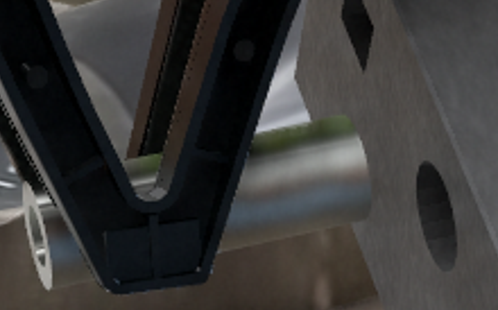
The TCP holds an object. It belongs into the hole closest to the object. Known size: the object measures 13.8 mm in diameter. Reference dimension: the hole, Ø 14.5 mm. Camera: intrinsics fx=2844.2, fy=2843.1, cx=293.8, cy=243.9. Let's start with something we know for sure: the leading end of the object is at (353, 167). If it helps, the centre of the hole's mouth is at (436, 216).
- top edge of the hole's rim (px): (424, 160)
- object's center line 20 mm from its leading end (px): (204, 199)
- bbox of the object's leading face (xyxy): [335, 114, 371, 220]
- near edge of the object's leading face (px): (367, 163)
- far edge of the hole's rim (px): (419, 219)
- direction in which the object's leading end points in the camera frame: [0.95, -0.21, 0.24]
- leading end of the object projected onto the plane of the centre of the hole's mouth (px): (412, 155)
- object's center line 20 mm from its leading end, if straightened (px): (204, 197)
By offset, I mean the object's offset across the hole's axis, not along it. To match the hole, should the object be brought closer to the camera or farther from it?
Closer
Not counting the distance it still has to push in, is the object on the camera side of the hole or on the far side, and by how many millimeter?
On the far side, 5 mm.
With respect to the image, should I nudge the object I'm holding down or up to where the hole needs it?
down
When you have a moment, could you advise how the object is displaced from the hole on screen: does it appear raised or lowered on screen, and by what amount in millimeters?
Raised, 8 mm
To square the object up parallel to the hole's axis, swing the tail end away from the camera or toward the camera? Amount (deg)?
0°
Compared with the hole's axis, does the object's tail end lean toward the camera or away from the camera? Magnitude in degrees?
0°
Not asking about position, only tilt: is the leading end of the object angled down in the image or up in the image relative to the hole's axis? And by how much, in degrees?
1° up
